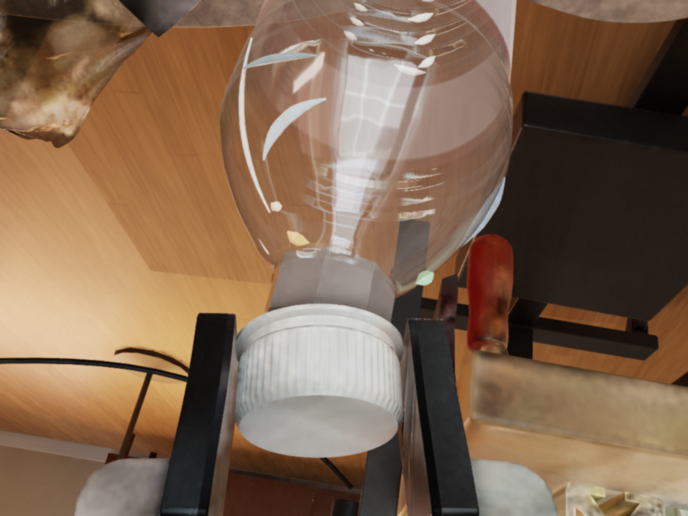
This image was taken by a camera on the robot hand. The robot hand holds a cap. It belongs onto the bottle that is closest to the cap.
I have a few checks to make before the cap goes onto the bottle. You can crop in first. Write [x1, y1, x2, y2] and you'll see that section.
[160, 170, 440, 450]
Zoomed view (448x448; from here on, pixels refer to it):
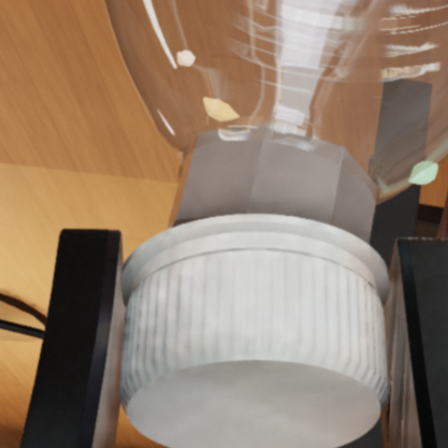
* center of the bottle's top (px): [260, 262]
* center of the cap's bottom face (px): [255, 284]
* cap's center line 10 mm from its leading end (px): [254, 365]
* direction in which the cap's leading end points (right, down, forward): [-0.02, -0.80, 0.59]
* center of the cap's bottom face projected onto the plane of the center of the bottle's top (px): [262, 252]
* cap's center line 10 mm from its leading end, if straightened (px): [237, 367]
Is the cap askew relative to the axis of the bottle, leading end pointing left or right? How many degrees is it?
10° left
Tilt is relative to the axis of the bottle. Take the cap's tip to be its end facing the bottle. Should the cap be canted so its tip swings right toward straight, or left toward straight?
Right
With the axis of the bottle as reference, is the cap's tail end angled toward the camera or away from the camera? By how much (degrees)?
7° toward
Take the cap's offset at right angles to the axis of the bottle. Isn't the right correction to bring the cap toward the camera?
No
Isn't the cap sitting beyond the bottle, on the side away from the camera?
No
